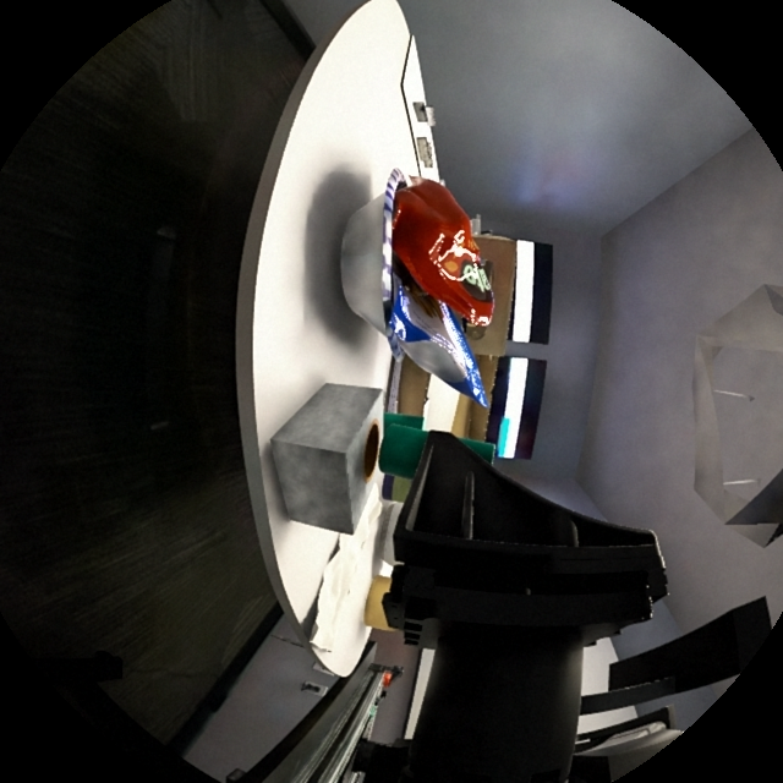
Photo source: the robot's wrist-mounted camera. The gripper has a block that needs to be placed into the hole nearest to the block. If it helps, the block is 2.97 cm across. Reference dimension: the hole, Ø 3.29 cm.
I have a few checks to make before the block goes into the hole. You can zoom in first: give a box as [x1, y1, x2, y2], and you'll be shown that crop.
[320, 380, 450, 510]
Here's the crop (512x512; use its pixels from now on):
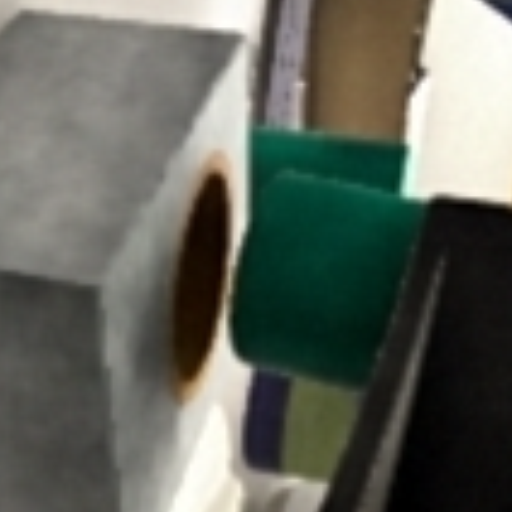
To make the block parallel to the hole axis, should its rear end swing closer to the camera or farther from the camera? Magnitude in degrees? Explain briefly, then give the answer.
If it were straight, the block would be seen about 80° from end-on
It's seen about 73° from end-on
Its rear end leans 80 - 73 = 7° closer to the camera, so its leading end points farther from the camera
Answer: 7 degrees farther
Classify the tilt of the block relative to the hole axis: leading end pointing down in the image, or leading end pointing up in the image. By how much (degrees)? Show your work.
Leading end at x=264, y=267
10 mm back along its center line: x=328, y=282
If it were straight, that would be at x=330, y=276
The difference has a component of 6.4 px down in the image
At about 6.83 px/mm, that's 6.4 / 6.83 = 0.9 mm
Its rear end leans asin(0.9 / 10) = 5° that way, so its leading end points up in the image
Answer: 5 degrees up
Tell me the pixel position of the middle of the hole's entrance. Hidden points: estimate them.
x=204, y=277
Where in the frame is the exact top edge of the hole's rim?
x=219, y=170
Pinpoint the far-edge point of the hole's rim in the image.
x=226, y=280
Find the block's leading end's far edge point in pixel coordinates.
x=290, y=272
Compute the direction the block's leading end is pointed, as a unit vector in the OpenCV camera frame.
[-0.94, -0.17, 0.31]
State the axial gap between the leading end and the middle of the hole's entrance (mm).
9.3
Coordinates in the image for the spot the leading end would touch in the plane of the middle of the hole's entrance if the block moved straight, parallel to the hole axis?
x=203, y=258
